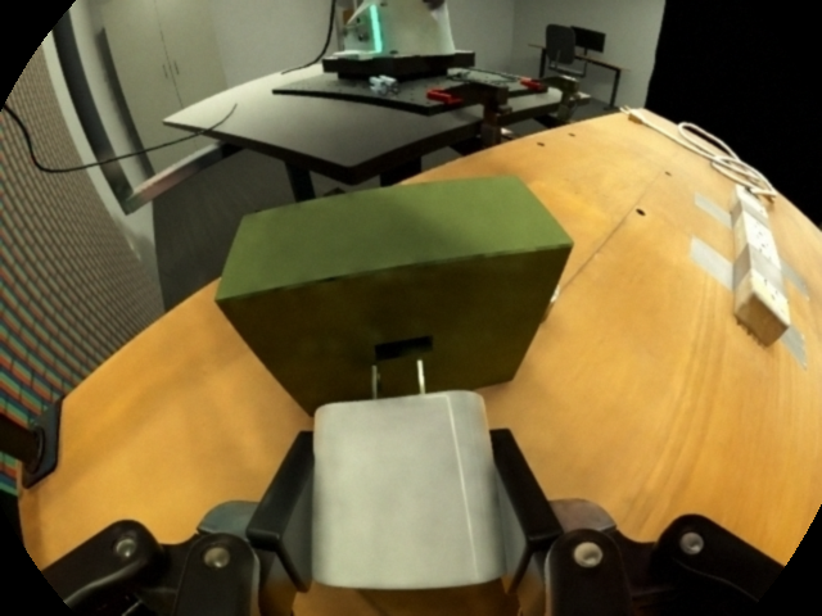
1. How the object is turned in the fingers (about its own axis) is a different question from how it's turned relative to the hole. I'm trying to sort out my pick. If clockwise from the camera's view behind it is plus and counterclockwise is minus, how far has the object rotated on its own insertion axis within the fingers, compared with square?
-8°
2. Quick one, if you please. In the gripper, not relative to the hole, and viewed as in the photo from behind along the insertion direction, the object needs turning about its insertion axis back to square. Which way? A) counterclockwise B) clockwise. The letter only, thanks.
B
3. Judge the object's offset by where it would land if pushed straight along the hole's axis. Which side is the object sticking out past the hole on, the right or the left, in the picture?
left
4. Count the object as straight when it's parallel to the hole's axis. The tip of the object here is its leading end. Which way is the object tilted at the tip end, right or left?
Right
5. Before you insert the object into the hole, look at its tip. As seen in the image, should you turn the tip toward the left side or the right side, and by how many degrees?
The left side, 7 degrees
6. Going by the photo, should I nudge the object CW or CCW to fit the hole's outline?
Nudge it 6° CW.
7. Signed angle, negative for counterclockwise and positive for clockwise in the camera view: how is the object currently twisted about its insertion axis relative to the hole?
-6°
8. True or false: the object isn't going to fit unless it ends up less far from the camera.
True
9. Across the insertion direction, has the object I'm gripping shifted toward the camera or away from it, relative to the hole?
It has shifted away from the camera.
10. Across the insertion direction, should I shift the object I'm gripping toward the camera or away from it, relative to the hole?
I should shift it toward the camera.
